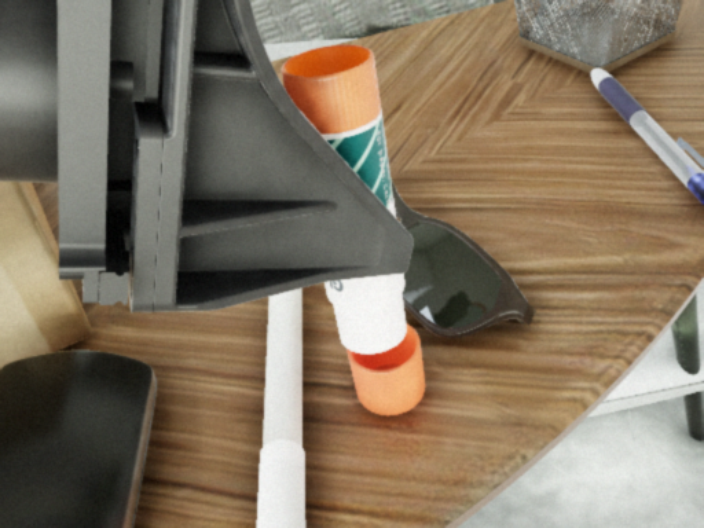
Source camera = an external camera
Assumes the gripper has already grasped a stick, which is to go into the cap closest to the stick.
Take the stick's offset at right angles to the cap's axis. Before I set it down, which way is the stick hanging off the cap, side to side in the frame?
Left
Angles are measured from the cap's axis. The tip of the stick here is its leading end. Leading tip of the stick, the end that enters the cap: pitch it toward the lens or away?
Away
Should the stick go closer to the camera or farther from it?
Farther
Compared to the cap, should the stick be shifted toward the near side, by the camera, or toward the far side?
Toward the far side, 3.1 mm.
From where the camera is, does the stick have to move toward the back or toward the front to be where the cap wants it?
back
